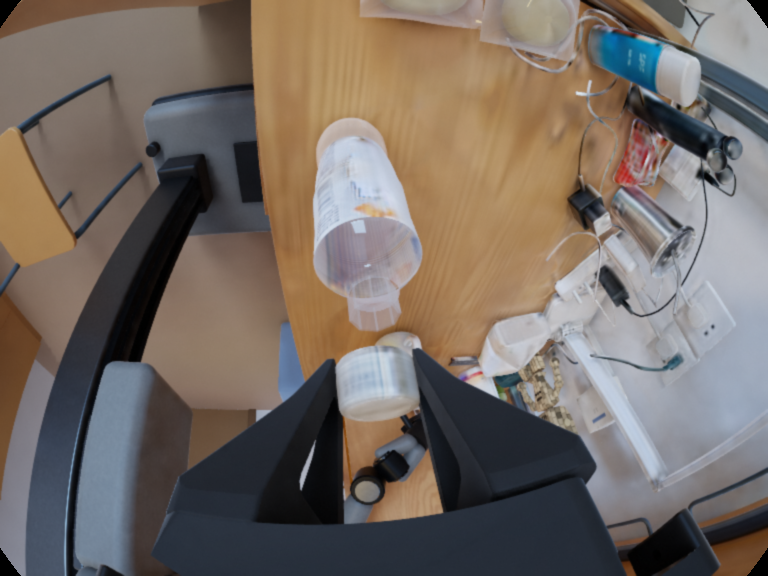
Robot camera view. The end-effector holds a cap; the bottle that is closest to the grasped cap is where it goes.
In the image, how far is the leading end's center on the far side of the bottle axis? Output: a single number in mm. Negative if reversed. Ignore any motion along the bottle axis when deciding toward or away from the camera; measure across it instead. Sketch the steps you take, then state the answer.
Leading end at [373, 362], bottle at [375, 317]
Gap along the axis ≈ 29.4 mm
Pushed straight on, it lands at [365, 303]
Its miss has a component of 15.5 px closer to the camera
Scale that way ≈ 1.38 px/mm
Offset = 15.5 / 1.38 = 11.2 mm
So: -11.2
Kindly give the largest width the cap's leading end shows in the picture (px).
72 px
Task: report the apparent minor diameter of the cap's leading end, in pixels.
33 px
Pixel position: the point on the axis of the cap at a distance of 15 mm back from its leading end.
[379, 399]
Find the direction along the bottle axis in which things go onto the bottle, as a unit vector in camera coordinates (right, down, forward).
[-0.15, -0.73, 0.66]
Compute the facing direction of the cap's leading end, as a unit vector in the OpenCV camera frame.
[-0.14, -0.75, 0.64]
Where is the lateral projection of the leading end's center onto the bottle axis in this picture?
[384, 374]
